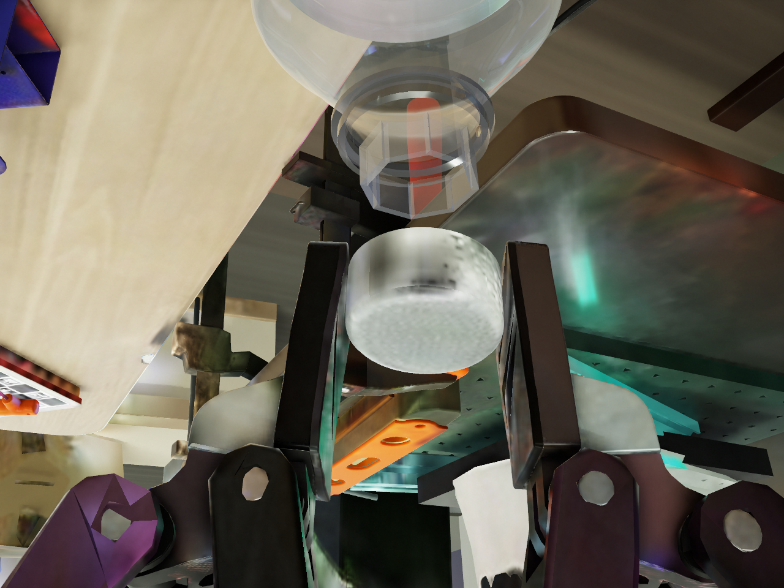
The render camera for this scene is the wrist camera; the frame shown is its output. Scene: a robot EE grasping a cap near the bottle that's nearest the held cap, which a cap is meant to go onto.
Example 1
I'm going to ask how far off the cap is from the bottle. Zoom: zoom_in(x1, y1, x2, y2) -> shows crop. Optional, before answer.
zoom_in(280, 130, 580, 430)
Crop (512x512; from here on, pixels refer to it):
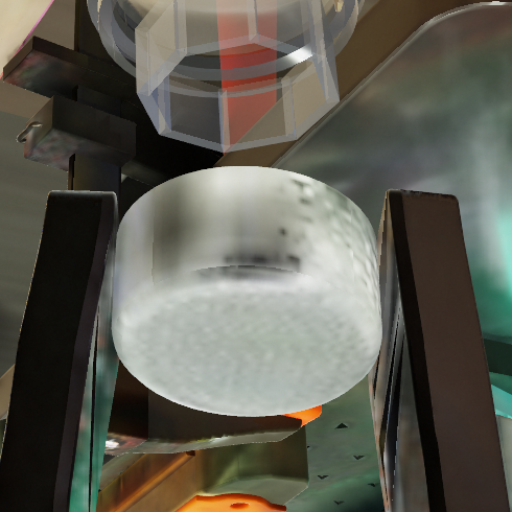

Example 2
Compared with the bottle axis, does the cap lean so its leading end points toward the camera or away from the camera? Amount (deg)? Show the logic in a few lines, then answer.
Leading end at (246, 252)
10 mm back along its center line: (245, 338)
If it were straight, that would be at (252, 345)
The difference has a component of 6.3 px toward the camera
At about 4.39 px/mm, that's 6.3 / 4.39 = 1.4 mm
Its tail end leans asin(1.4 / 10) = 8° that way, so its leading end points away from the camera
So: away, 8°

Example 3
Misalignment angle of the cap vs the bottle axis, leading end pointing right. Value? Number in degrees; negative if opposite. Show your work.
Leading end at (246, 252)
10 mm back along its center line: (245, 338)
If it were straight, that would be at (252, 345)
The difference has a component of 6.7 px left
At about 10.58 px/mm, that's 6.7 / 10.58 = 0.6 mm
Its tail end leans asin(0.6 / 10) = 3° that way, so its leading end points right
So: 3
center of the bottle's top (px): (238, 97)
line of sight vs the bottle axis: 55°
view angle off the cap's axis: 54°
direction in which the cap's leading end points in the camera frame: [0.03, -0.82, 0.58]
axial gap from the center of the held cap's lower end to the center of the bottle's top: 18.4 mm
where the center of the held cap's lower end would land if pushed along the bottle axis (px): (236, 97)
